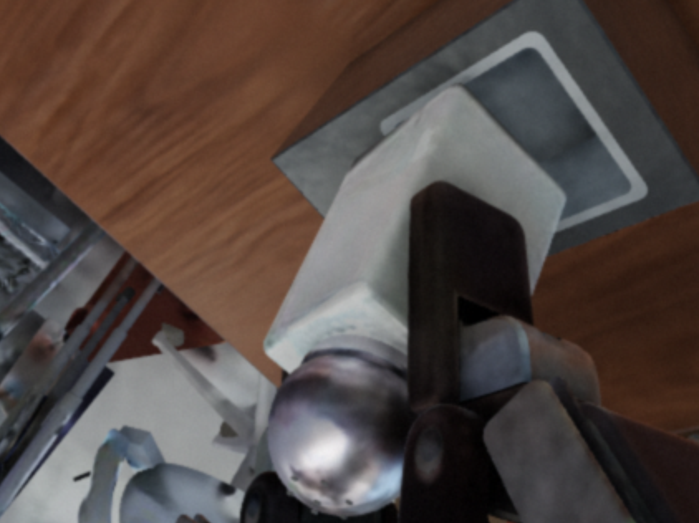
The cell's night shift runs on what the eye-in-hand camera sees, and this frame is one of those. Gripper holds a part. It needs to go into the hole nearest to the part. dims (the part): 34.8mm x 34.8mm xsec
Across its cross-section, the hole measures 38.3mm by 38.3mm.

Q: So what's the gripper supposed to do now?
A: Roll the part 6° clockwise, as seen from its rear end. Move the part 8.5 mm to the right and 6.6 mm toward the viewer. Then guide it straight in.

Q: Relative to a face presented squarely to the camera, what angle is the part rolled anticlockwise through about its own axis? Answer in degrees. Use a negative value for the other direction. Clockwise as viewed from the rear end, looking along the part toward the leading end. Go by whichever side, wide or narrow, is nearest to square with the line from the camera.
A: -28
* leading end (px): [457, 175]
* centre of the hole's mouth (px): [508, 158]
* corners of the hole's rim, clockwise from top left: [389, 128], [533, 42], [636, 190], [488, 249]
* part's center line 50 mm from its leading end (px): [384, 346]
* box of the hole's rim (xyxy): [389, 42, 636, 249]
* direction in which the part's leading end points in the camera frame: [0.32, -0.63, 0.71]
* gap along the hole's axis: 3.9 mm
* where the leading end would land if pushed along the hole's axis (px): [462, 165]
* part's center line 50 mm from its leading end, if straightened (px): [379, 341]
